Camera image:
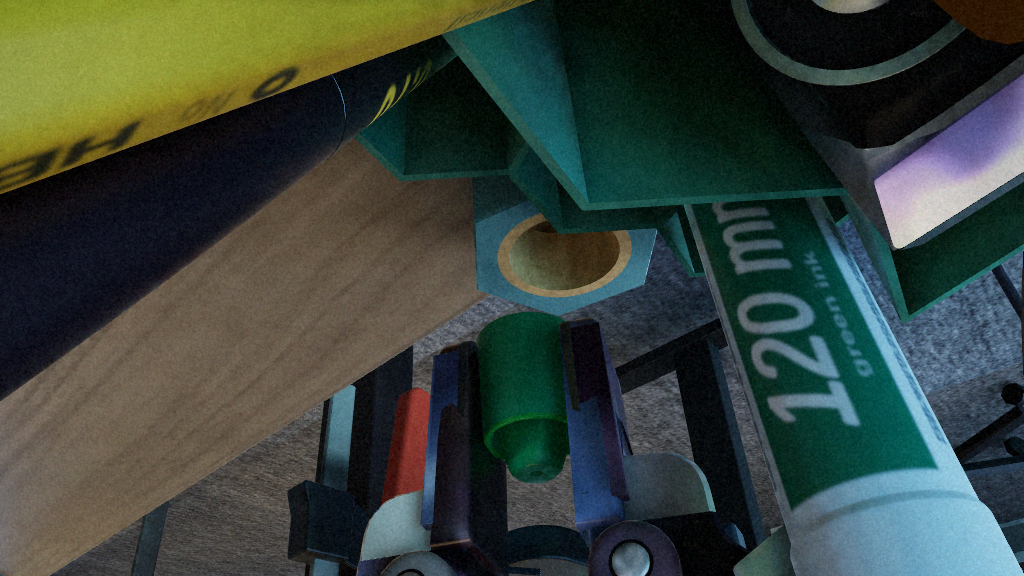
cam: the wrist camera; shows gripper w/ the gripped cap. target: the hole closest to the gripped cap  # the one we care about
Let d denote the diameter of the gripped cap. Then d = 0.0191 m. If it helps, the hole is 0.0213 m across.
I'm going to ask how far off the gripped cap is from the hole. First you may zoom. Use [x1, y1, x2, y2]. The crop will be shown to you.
[350, 136, 790, 576]
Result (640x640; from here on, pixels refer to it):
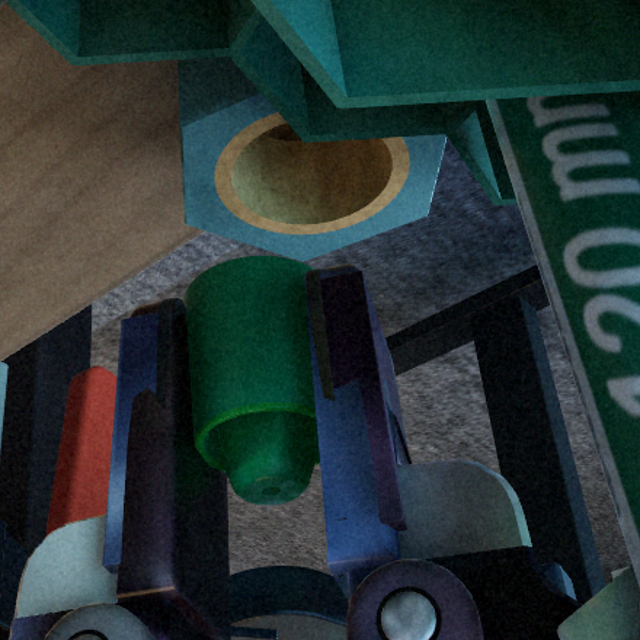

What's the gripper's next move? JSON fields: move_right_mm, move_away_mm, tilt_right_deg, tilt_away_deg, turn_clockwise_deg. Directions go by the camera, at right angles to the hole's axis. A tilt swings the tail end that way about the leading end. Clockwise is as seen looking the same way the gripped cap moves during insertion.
{"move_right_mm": 8.9, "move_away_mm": -7.9, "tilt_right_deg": 0, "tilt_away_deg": 1, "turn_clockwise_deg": 0}

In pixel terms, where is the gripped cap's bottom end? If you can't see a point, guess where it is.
(256, 299)

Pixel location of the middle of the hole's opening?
(312, 174)

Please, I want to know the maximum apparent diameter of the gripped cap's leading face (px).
147 px

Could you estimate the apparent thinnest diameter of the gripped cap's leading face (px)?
85 px

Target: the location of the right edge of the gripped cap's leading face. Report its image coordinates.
(329, 291)

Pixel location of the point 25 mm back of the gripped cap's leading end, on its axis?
(270, 477)

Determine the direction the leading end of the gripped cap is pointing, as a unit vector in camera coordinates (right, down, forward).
[-0.05, -0.77, 0.64]

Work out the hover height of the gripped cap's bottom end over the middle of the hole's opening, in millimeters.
13.6 mm

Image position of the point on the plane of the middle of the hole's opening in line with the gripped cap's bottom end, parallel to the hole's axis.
(250, 218)

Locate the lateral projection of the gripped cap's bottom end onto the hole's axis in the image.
(322, 256)

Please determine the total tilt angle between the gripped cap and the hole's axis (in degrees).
1.0°
